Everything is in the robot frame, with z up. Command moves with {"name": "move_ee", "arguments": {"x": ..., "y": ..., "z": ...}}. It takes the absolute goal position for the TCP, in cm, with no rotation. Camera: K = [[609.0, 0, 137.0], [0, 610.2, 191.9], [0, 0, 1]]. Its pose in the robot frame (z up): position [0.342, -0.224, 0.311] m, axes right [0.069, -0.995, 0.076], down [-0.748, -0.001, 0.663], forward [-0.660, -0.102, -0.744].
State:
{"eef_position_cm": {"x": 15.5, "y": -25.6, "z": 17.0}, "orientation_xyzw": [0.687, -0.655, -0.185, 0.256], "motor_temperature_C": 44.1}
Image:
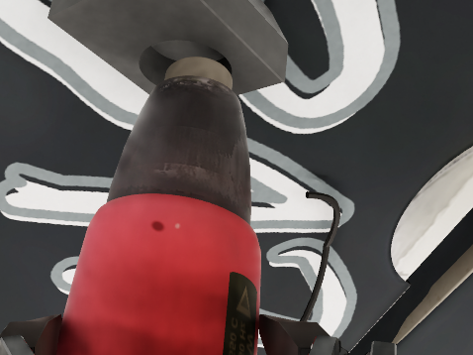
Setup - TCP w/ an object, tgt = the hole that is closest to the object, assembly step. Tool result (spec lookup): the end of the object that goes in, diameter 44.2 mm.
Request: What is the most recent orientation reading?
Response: [0.687, -0.655, -0.185, 0.256]
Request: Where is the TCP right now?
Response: {"x": 15.5, "y": -25.6, "z": 17.0}
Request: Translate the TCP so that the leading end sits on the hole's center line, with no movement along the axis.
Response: {"name": "move_ee", "arguments": {"x": 14.7, "y": -25.0, "z": 16.4}}
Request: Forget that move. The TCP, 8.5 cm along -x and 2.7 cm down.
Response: {"name": "move_ee", "arguments": {"x": 7.0, "y": -25.6, "z": 14.3}}
